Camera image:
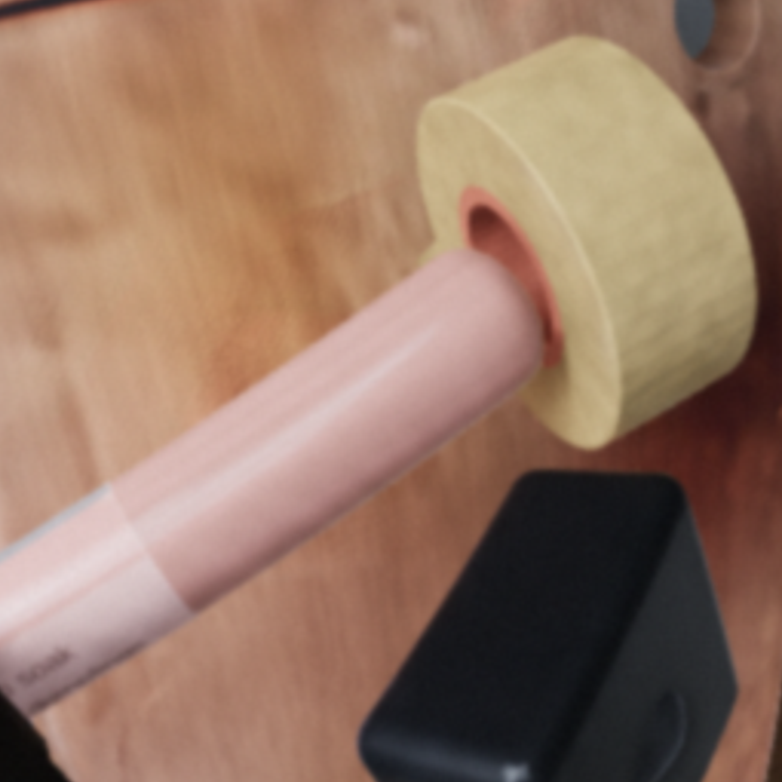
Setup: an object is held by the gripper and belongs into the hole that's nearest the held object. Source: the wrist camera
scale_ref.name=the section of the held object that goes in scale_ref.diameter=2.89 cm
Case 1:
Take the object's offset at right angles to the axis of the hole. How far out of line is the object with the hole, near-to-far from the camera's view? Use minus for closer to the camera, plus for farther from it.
-6.9 mm
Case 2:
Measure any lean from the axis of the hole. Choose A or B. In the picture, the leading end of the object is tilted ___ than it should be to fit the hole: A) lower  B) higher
B
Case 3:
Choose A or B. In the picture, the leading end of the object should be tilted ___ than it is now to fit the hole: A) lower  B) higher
A
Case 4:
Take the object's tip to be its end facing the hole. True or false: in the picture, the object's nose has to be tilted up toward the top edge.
False
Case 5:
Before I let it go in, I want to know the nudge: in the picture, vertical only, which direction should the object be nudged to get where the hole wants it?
Up
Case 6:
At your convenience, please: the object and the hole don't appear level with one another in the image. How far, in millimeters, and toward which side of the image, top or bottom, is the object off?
Toward the bottom, 3.4 mm
